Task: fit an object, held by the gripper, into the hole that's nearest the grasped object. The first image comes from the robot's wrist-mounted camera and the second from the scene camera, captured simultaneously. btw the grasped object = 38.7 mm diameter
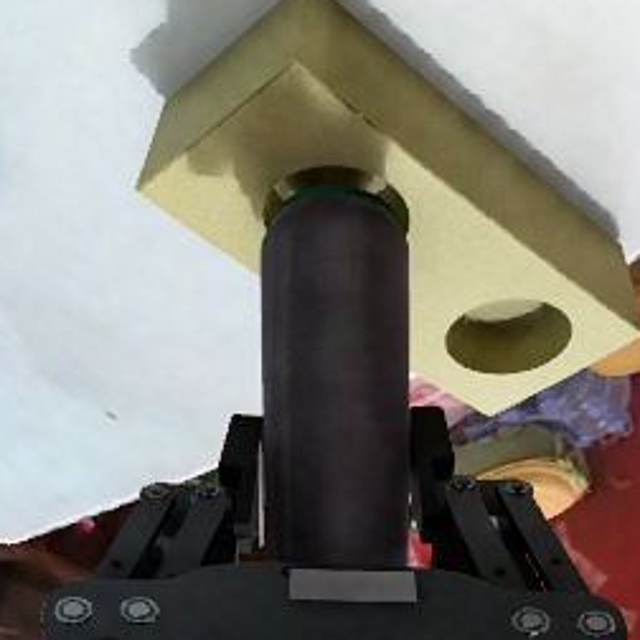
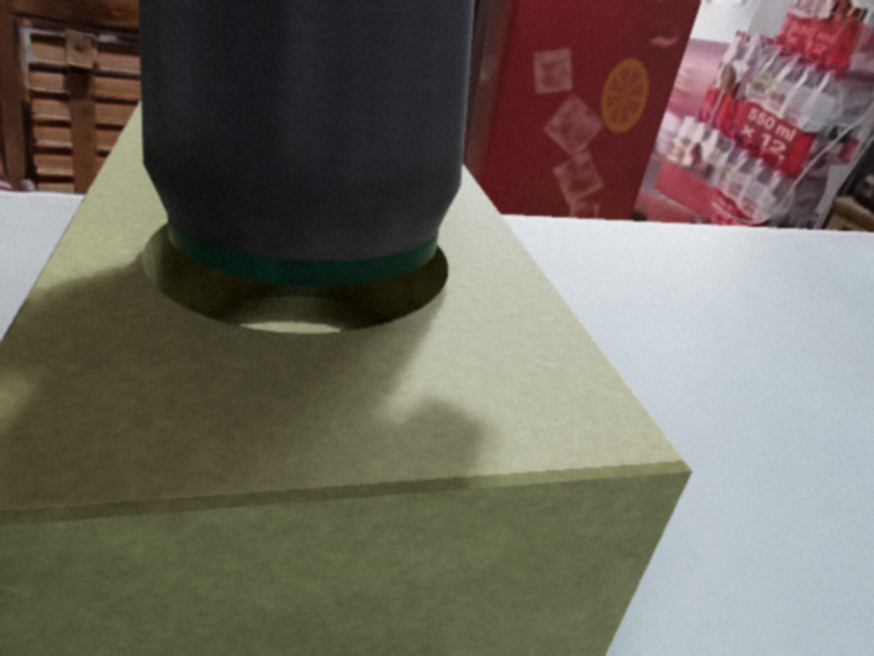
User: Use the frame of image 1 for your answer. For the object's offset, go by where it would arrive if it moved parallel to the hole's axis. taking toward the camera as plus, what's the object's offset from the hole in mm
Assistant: -1 mm
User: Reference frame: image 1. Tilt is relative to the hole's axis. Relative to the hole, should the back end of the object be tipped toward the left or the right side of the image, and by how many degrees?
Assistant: Toward the left side, 3 degrees
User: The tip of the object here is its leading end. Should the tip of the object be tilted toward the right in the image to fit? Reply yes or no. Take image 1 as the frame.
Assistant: yes
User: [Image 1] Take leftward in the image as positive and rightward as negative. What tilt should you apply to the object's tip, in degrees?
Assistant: -3°
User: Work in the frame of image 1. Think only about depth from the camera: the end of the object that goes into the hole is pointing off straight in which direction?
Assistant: Toward the camera
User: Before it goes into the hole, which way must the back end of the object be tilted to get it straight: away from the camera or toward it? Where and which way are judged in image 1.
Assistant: The back end must be tilted 3° toward the camera.
